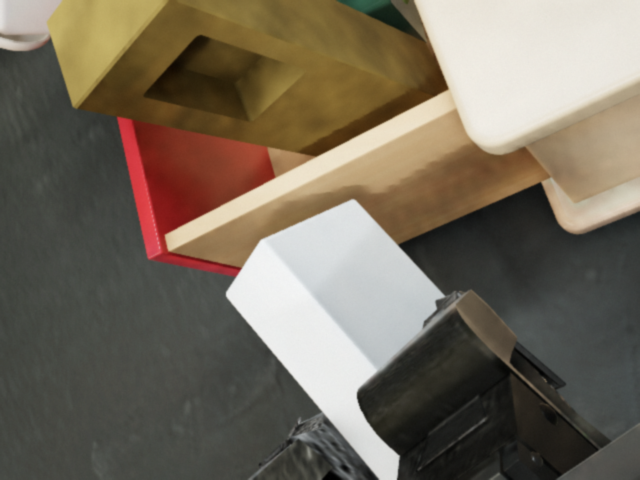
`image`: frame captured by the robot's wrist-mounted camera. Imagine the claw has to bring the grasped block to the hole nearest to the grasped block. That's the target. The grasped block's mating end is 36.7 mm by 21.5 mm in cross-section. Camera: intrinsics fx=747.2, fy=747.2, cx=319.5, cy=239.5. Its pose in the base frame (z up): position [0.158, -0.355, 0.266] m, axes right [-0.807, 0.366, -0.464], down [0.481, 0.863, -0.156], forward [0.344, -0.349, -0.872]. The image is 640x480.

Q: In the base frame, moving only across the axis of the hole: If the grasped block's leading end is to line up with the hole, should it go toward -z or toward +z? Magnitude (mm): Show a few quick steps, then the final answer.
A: Move to the right ≈ 0.7 mm, along [-0.92, 0.00, -0.40]
Move away from the viewer ≈ -3.7 mm, along [0.40, 0.00, -0.92]
z: 0.7 × -0.4 + -3.7 × -0.92 = 3.1 mm
Answer: 3.1 mm +z
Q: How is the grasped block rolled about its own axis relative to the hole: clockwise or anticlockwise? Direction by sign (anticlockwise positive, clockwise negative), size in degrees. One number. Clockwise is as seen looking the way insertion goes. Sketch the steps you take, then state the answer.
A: Across its leading end, its midline runs from (272, 270) to (310, 215)
Matched to the hole, that would run from (267, 272) to (315, 214)
So it's rolled about 11° anticlockwise
Answer: 11
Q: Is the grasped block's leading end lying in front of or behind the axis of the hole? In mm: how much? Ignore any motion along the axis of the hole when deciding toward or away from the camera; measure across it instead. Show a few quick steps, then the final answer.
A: Leading end at (291, 244), hole at (228, 82)
Gap along the axis ≈ 47.5 mm
Pushed straight in, it lands at (228, 91)
Its miss has a component of 7.8 px away from the viewer
Scale that way ≈ 2.14 px/mm
Offset = 7.8 / 2.14 = 3.6 mm
Answer: 3.6 mm behind
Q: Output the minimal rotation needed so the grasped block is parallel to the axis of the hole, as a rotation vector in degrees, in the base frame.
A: [12, 0, -15]
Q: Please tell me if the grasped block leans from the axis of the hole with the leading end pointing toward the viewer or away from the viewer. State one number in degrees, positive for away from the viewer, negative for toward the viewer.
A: -5
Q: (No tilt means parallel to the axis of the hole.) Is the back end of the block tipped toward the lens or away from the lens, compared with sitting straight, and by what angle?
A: Away from the lens, 5°
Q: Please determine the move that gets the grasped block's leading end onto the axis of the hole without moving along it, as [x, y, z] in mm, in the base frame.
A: [-2.1, 0.0, 3.1]
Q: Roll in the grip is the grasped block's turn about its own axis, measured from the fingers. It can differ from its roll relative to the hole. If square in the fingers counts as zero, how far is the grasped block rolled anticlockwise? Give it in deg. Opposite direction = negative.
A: 18
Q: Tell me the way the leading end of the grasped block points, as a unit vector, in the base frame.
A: [0.26, -0.94, 0.20]
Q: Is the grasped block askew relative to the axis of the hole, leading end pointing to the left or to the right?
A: left
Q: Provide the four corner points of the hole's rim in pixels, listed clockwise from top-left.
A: (198, 33), (307, 70), (251, 122), (141, 96)
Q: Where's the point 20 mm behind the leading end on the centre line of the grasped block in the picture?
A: (344, 304)
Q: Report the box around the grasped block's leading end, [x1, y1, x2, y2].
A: [222, 196, 354, 295]
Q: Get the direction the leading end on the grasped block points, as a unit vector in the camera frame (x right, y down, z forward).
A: [-0.65, -0.72, 0.24]
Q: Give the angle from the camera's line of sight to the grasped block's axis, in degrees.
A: 75
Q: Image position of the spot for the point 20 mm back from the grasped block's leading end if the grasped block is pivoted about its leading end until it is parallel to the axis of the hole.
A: (320, 317)
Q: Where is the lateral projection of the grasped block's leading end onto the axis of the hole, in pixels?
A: (291, 238)
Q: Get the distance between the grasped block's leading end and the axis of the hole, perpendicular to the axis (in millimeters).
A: 3.7
